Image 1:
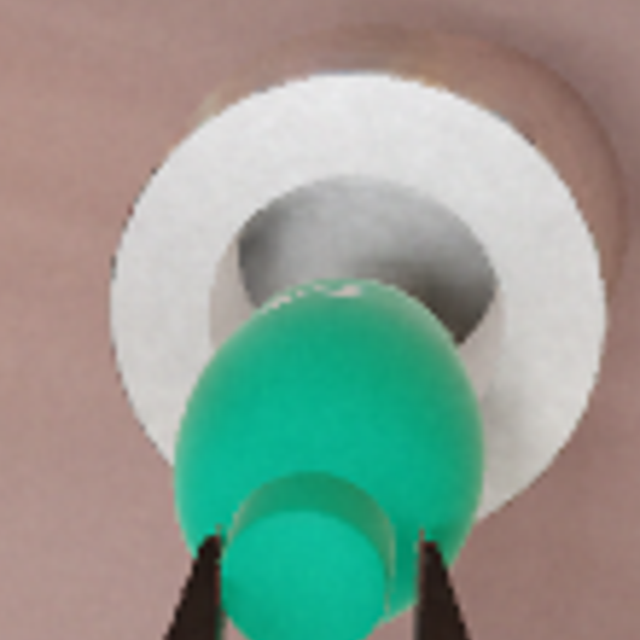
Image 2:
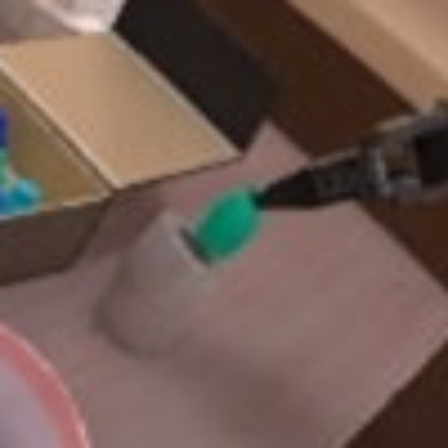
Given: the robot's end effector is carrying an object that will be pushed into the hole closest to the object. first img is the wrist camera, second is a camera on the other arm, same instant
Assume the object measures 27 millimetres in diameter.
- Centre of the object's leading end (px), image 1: (344, 390)
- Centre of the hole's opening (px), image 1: (355, 321)
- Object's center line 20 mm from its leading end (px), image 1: (326, 476)
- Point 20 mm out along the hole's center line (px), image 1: (341, 389)
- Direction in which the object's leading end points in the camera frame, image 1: [0.23, -0.25, 0.94]
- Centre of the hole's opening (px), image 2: (195, 245)
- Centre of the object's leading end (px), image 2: (209, 244)
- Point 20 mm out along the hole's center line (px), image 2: (220, 219)
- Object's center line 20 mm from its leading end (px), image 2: (235, 219)
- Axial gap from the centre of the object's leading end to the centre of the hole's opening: 6.5 mm
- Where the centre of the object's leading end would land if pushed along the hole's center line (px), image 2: (200, 252)
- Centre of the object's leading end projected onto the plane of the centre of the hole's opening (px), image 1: (349, 368)
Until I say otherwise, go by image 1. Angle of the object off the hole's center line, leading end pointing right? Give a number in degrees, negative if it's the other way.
0
